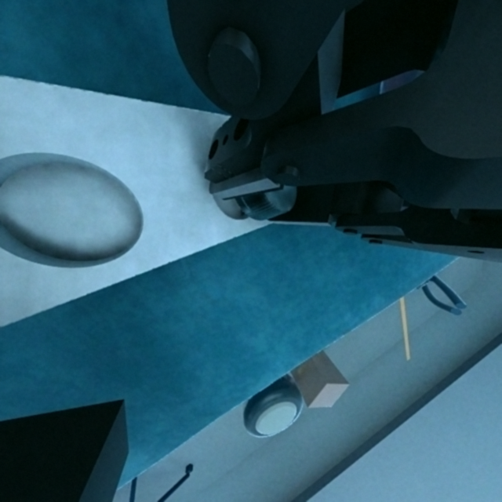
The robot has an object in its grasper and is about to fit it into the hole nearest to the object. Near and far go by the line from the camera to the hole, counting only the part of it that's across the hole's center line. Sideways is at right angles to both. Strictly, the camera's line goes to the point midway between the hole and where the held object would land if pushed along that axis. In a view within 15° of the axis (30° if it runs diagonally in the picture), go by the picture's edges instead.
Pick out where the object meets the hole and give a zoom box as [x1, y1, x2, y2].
[170, 110, 320, 260]
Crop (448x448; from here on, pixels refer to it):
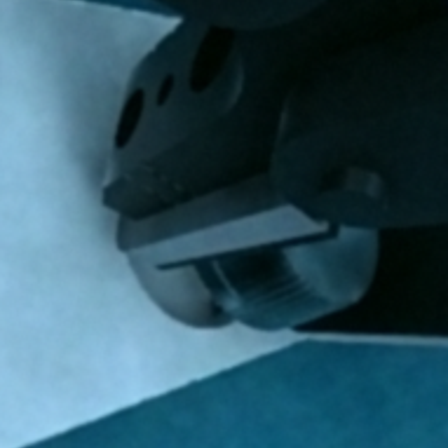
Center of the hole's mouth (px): (206, 235)
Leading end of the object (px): (253, 242)
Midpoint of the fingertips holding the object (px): (261, 240)
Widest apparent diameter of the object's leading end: 195 px
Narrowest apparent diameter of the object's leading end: 116 px
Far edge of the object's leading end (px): (302, 231)
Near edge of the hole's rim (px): (126, 255)
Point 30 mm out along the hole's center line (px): (346, 196)
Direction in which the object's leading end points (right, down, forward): [-0.69, 0.09, 0.72]
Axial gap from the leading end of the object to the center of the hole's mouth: 6 mm
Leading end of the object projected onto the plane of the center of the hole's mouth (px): (230, 247)
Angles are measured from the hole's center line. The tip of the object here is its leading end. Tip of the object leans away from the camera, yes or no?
No
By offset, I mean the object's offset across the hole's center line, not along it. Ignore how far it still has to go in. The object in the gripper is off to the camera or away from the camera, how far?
Away from the camera, 5 mm.
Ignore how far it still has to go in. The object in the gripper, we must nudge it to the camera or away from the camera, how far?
To the camera, 5 mm.
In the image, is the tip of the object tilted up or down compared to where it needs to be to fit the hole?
down
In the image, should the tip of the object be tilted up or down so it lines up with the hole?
up
